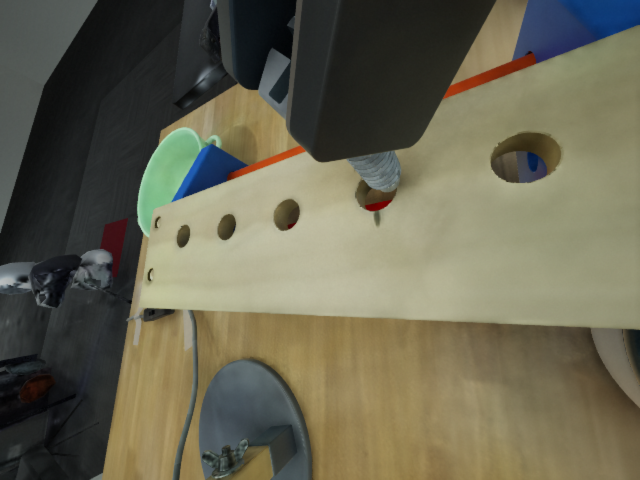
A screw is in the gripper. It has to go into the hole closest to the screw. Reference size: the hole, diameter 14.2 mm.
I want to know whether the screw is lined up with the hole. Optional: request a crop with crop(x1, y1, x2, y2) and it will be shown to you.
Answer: crop(330, 130, 460, 260)
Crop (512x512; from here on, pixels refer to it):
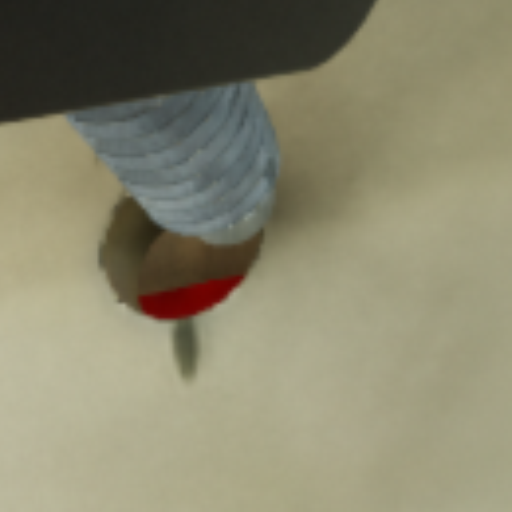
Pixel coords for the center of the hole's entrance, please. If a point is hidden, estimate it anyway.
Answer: (177, 241)
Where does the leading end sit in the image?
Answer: (231, 206)
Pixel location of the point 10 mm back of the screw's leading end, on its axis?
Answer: (201, 159)
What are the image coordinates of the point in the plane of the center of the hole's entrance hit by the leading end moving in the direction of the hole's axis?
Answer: (236, 215)
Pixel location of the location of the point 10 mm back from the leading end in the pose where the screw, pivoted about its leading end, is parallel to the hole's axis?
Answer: (200, 155)
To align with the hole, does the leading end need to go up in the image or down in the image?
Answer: Down
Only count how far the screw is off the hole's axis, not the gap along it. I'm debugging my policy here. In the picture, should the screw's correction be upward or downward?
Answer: Downward
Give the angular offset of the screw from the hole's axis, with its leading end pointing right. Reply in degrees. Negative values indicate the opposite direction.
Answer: 0
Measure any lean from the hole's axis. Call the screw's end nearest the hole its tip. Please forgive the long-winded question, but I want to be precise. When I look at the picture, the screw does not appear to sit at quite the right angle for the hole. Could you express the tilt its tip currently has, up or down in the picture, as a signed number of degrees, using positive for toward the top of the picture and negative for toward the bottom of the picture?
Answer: +2°
